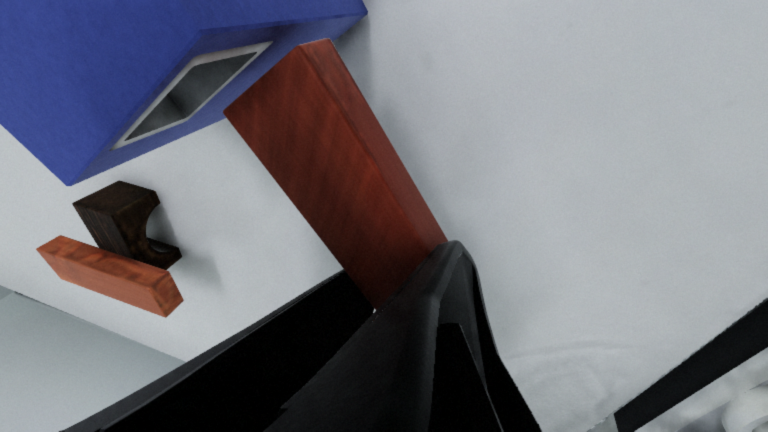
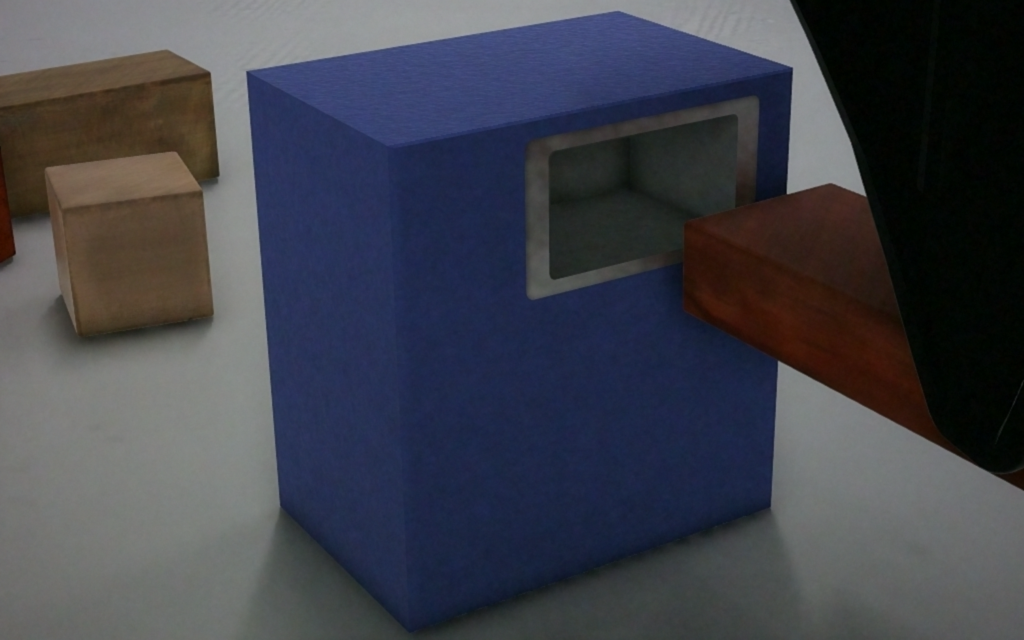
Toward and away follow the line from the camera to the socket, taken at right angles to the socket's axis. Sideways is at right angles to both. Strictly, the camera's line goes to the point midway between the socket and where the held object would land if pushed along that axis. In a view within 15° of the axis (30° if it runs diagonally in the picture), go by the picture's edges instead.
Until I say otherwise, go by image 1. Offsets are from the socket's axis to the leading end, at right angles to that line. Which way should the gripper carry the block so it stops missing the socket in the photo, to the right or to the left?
It should carry it to the left.
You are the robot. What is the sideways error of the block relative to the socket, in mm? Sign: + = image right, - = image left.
+19.0 mm
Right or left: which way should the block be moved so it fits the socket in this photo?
left
